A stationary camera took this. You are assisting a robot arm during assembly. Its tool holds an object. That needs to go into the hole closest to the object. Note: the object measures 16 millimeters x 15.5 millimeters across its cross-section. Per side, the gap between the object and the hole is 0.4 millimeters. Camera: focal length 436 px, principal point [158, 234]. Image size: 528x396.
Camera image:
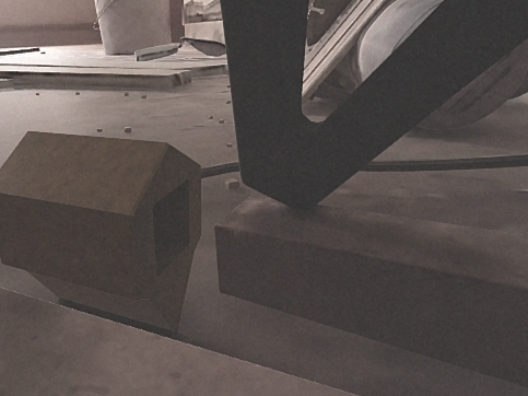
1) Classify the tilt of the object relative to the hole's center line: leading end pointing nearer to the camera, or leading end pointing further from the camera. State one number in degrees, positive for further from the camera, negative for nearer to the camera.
11
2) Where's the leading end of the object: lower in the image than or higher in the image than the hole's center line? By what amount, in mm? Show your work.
Leading end at [234, 242], hole at [173, 226]
Gap along the axis ≈ 13.2 mm
Pushed straight in, it lands at [177, 231]
Its miss has a component of 4.2 px toward the bottom of the picture
Scale that way ≈ 4.58 px/mm
Offset = 4.2 / 4.58 = 0.9 mm
Answer: lower, 0.9 mm
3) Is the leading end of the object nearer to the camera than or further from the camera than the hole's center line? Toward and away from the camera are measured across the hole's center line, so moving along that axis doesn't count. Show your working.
Leading end at [234, 242], hole at [173, 226]
Gap along the axis ≈ 13.2 mm
Pushed straight in, it lands at [177, 231]
Its miss has a component of 5.6 px further from the camera
Scale that way ≈ 1.86 px/mm
Offset = 5.6 / 1.86 = 3.0 mm
Answer: further
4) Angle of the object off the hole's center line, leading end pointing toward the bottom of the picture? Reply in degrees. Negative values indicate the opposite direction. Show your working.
Leading end at [234, 242]
30 mm back along its center line: [393, 277]
If it were straight, that would be at [396, 271]
The difference has a component of 6.4 px toward the bottom of the picture
At about 5.79 px/mm, that's 6.4 / 5.79 = 1.1 mm
Its rear end leans asin(1.1 / 30) = 2° that way, so its leading end points toward the top of the picture
Answer: -2
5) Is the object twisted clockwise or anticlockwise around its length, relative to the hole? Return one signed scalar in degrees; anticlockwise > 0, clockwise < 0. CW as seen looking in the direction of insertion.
2
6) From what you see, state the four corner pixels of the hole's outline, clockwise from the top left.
[152, 205], [188, 178], [189, 243], [156, 277]
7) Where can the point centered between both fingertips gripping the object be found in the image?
[273, 196]
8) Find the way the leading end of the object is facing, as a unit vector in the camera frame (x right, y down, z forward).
[-0.78, -0.19, 0.60]
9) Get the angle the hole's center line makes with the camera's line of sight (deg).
66°
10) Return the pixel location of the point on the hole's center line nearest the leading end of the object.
[231, 237]
